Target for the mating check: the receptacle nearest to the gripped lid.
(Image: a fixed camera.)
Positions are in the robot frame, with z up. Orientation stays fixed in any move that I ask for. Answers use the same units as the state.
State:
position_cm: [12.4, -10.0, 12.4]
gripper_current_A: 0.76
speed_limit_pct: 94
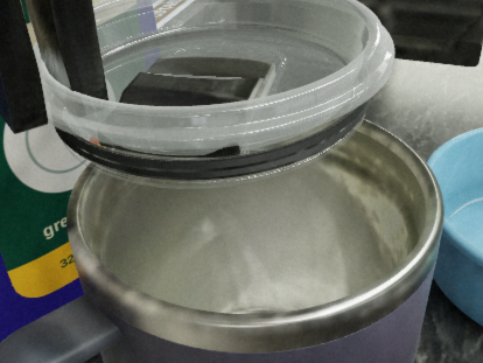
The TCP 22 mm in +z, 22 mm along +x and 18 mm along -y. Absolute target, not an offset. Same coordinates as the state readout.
[14.6, -11.8, 14.6]
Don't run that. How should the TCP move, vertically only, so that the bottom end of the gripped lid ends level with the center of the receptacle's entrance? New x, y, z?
[12.4, -10.0, 11.2]
